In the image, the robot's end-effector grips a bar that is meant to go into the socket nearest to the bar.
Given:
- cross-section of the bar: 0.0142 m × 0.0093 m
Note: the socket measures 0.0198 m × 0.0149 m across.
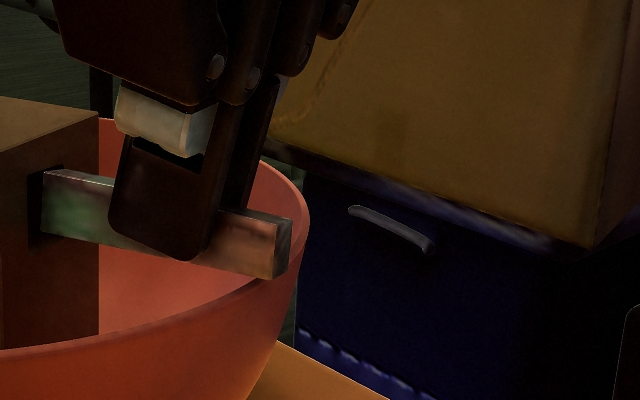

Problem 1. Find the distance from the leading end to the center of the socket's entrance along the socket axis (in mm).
2 mm

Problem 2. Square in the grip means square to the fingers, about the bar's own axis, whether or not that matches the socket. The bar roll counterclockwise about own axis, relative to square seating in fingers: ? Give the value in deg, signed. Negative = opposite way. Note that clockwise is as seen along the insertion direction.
-8

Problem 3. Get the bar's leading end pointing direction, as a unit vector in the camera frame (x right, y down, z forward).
[-0.93, -0.19, 0.32]

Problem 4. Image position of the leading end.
(52, 198)

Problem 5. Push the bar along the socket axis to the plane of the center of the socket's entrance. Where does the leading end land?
(45, 196)

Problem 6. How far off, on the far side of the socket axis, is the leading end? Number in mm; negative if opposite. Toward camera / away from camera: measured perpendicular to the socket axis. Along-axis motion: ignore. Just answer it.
-2

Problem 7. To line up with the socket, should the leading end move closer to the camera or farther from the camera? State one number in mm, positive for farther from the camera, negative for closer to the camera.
2

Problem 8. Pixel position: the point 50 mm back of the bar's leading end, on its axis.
(251, 241)

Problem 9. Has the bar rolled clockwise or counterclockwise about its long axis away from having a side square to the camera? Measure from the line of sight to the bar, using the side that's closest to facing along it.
counterclockwise

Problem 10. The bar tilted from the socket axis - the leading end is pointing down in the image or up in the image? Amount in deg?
up, 1 degree

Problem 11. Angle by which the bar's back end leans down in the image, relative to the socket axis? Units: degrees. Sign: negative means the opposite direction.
1

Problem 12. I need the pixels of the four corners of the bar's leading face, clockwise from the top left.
(42, 171), (65, 165), (61, 224), (38, 231)

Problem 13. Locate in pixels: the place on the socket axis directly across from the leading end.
(53, 209)

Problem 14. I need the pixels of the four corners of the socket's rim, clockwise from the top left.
(26, 175), (64, 159), (64, 238), (28, 258)

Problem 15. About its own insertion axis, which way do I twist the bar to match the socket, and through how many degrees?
Counterclockwise, through 6 degrees.

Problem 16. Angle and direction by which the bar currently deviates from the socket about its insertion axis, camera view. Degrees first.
6° clockwise

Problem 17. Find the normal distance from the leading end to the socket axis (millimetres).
3 mm
